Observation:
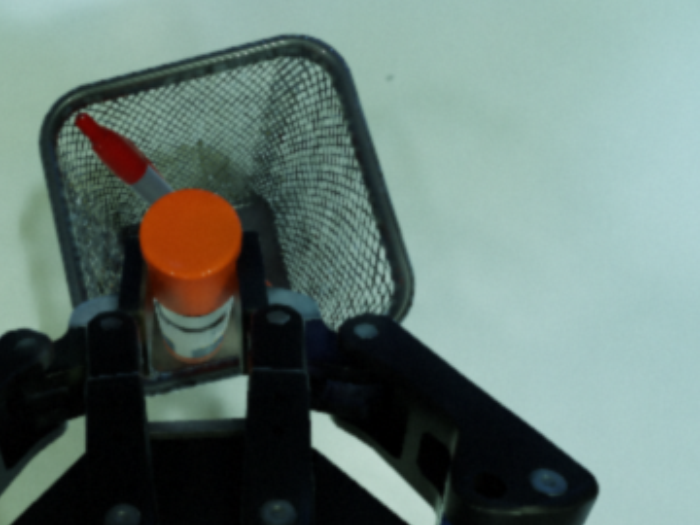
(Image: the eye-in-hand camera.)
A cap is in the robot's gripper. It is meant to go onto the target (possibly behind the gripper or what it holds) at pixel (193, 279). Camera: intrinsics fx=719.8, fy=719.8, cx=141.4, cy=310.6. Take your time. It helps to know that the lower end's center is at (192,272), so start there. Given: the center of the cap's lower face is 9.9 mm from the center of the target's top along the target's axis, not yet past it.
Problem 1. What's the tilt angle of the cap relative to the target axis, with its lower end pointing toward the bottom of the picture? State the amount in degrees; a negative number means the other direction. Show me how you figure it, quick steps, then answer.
Lower end at (192,272)
20 mm back along its center line: (190,240)
If it were straight, that would be at (192,254)
The difference has a component of 14.2 px toward the top of the picture
At about 3.64 px/mm, that's 14.2 / 3.64 = 3.9 mm
Its back end leans asin(3.9 / 20) = 11° that way, so its lower end points toward the bottom of the picture
Answer: 11
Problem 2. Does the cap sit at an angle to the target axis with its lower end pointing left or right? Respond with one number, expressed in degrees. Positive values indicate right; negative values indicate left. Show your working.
Lower end at (192,272)
20 mm back along its center line: (190,240)
If it were straight, that would be at (192,254)
The difference has a component of 1.7 px left
At about 3.79 px/mm, that's 1.7 / 3.79 = 0.4 mm
Its back end leans asin(0.4 / 20) = 1° that way, so its lower end points right
Answer: 1
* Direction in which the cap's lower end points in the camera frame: [0.09, 0.38, 0.92]
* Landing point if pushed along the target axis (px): (192,280)
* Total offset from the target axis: 0.5 mm
